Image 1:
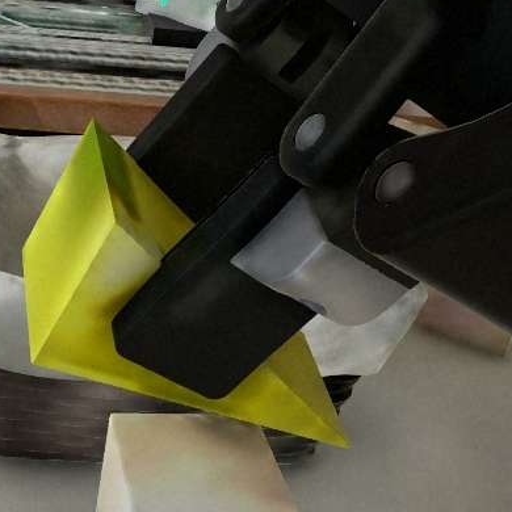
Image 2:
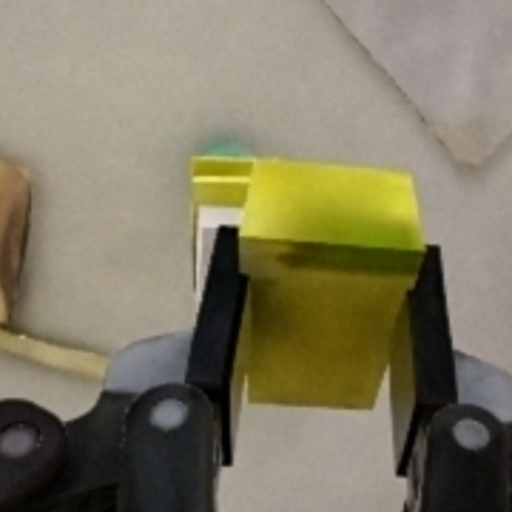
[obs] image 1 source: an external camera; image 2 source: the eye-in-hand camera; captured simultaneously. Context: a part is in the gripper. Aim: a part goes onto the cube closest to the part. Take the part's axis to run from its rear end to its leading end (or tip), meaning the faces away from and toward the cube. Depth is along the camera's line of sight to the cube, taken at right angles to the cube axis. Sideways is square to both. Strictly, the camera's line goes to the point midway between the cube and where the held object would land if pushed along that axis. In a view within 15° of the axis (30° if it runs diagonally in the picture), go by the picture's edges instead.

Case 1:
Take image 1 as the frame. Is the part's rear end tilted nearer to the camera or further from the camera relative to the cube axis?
nearer
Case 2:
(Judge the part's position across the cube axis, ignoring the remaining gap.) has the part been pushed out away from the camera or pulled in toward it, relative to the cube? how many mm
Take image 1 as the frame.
pushed out away from the camera, 8.8 mm
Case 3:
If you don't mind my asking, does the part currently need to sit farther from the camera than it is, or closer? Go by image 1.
closer
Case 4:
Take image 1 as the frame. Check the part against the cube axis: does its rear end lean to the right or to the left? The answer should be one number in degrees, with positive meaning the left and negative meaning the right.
-20
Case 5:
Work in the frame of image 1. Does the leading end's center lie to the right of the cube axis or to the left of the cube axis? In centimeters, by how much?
left, 0.69 cm
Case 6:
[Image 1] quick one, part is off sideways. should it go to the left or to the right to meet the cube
to the right
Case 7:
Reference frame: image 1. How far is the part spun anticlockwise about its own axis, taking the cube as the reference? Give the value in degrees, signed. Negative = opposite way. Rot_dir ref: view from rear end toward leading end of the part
1
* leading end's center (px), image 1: (182, 348)
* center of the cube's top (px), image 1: (201, 462)
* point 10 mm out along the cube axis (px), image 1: (210, 417)
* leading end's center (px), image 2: (320, 298)
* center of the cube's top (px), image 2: (261, 291)
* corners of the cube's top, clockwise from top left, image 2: (198, 226), (328, 232), (320, 350), (195, 350)
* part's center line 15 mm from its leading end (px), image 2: (319, 341)
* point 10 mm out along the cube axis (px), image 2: (266, 303)
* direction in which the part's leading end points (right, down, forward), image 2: [-0.04, -0.58, 0.82]
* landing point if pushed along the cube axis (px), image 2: (308, 277)
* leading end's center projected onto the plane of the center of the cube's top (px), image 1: (169, 424)
